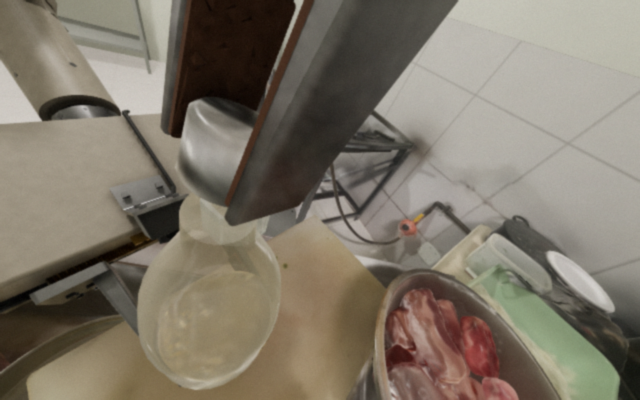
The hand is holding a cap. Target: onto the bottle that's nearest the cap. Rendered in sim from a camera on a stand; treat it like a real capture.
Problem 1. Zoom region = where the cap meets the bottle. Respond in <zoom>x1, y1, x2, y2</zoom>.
<zoom>140, 50, 330, 240</zoom>
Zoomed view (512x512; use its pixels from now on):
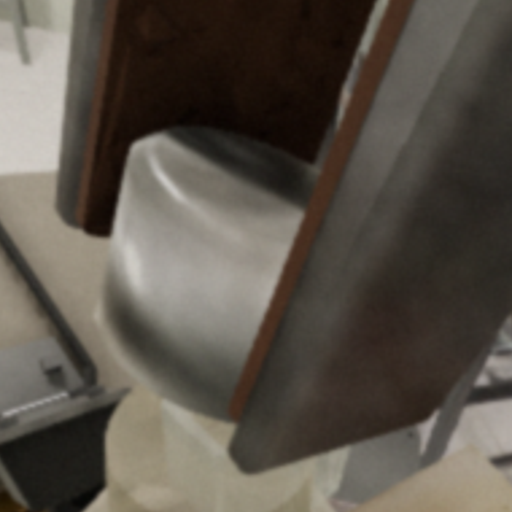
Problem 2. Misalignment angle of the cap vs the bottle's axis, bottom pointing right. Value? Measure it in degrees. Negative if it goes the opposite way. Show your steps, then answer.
Bottom at (242, 340)
20 mm back along its center line: (298, 200)
If it were straight, that would be at (247, 191)
The difference has a component of 52.1 px right
At about 10.59 px/mm, that's 52.1 / 10.59 = 4.9 mm
Its top leans asin(4.9 / 20) = 14° that way, so its bottom points left
So: -14
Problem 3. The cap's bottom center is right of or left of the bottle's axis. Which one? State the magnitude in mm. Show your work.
Bottom at (242, 340), bottle at (268, 387)
Gap along the axis ≈ 5.6 mm
Pushed straight on, it lands at (241, 372)
Its miss has a component of 27.7 px left
Scale that way ≈ 8.22 px/mm
Offset = 27.7 / 8.22 = 3.4 mm
So: left, 3.4 mm
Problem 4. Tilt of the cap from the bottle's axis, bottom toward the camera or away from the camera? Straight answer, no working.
toward
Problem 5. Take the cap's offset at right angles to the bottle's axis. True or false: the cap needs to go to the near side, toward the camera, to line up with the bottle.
True
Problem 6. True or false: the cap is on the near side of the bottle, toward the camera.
False
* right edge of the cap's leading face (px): (354, 372)
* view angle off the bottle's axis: 44°
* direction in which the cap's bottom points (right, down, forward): [-0.53, 0.69, 0.49]
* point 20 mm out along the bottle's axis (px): (279, 259)
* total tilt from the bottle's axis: 15°
